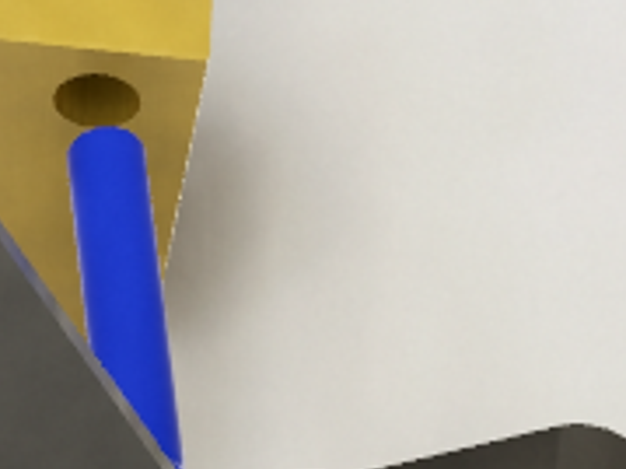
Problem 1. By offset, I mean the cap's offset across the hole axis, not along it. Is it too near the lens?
Yes

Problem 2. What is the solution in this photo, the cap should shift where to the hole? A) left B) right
A

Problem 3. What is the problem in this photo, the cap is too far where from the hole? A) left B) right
B

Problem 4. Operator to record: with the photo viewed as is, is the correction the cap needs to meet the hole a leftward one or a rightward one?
Leftward

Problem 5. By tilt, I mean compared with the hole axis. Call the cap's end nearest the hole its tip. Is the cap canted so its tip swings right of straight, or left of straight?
Left

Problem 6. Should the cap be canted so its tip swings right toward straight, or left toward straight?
Right

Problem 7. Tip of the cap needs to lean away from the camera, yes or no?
No

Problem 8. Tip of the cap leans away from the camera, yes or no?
Yes
